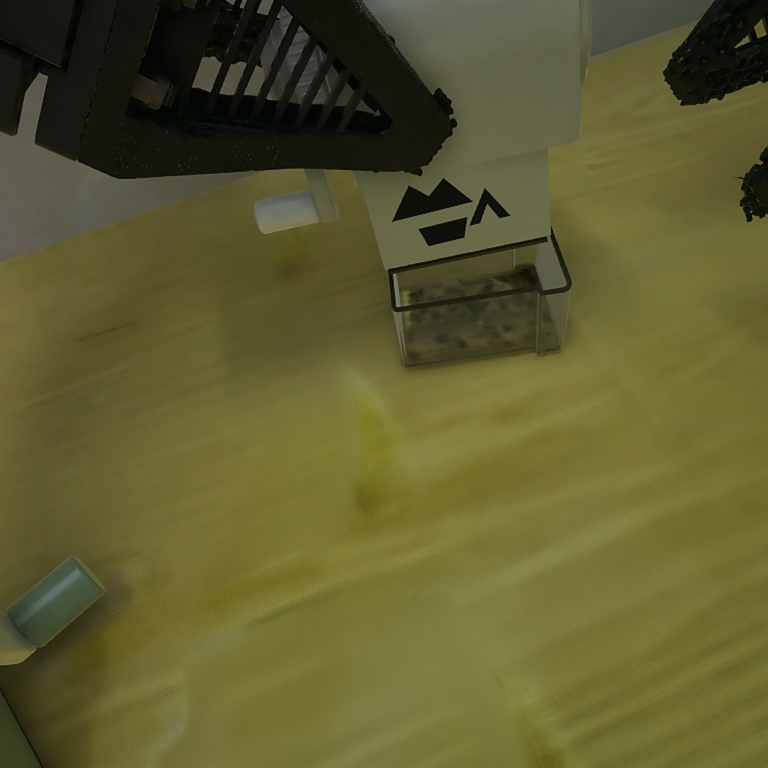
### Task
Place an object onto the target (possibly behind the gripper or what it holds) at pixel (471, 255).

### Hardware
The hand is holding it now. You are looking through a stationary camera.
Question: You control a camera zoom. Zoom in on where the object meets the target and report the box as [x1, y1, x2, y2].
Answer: [310, 50, 730, 470]
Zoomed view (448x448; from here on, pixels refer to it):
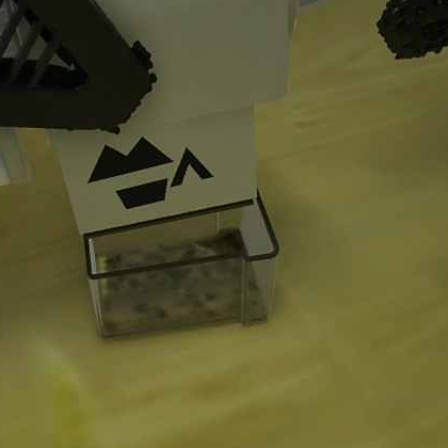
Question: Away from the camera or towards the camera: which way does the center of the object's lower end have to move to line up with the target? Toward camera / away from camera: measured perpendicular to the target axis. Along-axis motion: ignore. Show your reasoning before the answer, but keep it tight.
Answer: Bottom at (156, 172), target at (172, 218)
Gap along the axis ≈ 15.8 mm
Pushed straight on, it lands at (160, 214)
Its miss has a component of 5.8 px away from the camera
Scale that way ≈ 2.02 px/mm
Offset = 5.8 / 2.02 = 2.9 mm
Answer: towards
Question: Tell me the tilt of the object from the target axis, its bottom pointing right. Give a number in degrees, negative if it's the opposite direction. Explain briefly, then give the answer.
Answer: Bottom at (156, 172)
30 mm back along its center line: (141, 77)
If it were straight, that would be at (147, 77)
The difference has a component of 5.5 px left
At about 3.8 px/mm, that's 5.5 / 3.8 = 1.4 mm
Its top leans asin(1.4 / 30) = 3° that way, so its bottom points right
Answer: 3
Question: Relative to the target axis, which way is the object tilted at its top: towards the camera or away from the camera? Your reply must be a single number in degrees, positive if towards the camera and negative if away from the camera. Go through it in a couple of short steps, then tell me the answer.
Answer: If it were straight, the object would be seen about 55° from end-on
It's seen about 55° from end-on
Its top leans 55 - 55 = 0°
Answer: 0
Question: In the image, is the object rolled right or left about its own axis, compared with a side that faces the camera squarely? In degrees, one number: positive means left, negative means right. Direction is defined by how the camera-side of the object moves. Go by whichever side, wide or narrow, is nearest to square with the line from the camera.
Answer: -2
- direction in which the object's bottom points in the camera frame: [0.21, 0.64, 0.73]
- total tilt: 3°
